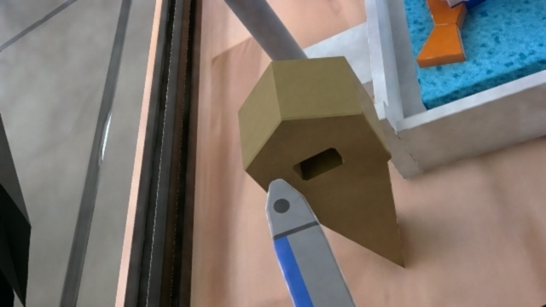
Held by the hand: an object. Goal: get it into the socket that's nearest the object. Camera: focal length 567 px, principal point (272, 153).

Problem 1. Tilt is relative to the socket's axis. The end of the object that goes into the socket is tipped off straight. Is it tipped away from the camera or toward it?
toward

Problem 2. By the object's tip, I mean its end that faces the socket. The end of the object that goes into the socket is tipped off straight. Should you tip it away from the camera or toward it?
away

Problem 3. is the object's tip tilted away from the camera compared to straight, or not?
no

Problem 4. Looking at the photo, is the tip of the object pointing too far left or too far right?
It's pointing too far left.

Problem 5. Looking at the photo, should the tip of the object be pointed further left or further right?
It should be pointed further right.

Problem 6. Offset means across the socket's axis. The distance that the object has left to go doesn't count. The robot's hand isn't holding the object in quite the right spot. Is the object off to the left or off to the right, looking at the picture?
It's off to the left.

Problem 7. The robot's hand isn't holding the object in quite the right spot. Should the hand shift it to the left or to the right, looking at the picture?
It should shift it to the right.

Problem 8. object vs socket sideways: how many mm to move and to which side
11.7 mm, right

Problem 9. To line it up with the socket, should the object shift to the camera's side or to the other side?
the other side

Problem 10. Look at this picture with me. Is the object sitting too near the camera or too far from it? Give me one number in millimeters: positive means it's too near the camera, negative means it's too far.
+3.7 mm

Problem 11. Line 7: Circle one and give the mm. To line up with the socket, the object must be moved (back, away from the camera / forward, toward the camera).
Back, away from the camera, 3.7 mm

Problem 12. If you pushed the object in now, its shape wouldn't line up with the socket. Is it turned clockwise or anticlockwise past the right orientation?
It's turned clockwise past it.

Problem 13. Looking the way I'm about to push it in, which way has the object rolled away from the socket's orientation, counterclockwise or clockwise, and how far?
Clockwise, 21°.
